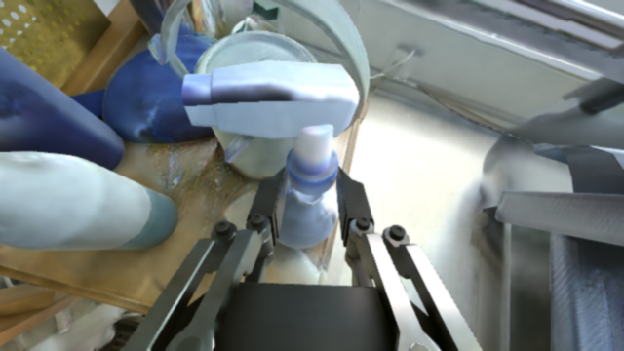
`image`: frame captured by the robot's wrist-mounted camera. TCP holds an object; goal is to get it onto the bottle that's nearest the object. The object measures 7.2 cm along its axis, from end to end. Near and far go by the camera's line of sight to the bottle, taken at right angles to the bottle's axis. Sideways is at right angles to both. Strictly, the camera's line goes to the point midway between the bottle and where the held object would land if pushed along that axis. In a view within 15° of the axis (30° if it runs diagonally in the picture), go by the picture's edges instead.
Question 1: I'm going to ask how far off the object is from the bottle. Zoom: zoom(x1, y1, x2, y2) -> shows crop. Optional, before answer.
zoom(220, 50, 400, 230)
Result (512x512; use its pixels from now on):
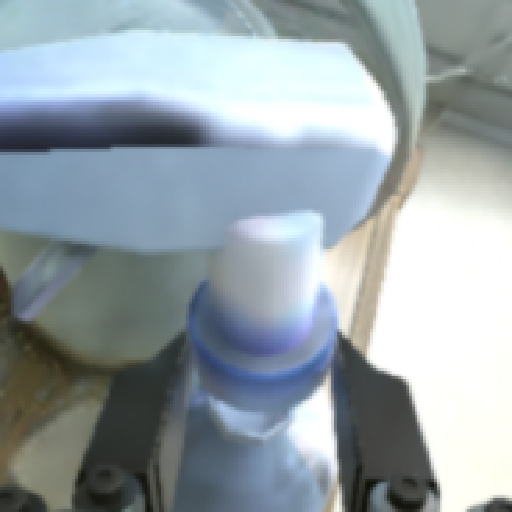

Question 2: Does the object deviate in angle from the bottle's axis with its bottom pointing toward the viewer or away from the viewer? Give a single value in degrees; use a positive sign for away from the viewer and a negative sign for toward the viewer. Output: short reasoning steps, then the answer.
Bottom at (262, 351)
50 mm back along its center line: (265, 193)
If it were straight, that would be at (303, 248)
The difference has a component of 41.3 px away from the viewer
At about 5.34 px/mm, that's 41.3 / 5.34 = 7.7 mm
Its upper end leans asin(7.7 / 50) = 9° that way, so its bottom points toward the viewer
So: -9

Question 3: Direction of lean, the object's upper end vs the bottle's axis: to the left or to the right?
left

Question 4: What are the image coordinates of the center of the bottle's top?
(255, 393)

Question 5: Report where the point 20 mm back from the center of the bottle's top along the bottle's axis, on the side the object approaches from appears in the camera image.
(264, 373)

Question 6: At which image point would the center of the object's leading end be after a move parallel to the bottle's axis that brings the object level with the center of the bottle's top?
(245, 392)

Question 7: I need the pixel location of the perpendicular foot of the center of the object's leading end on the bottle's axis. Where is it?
(273, 353)
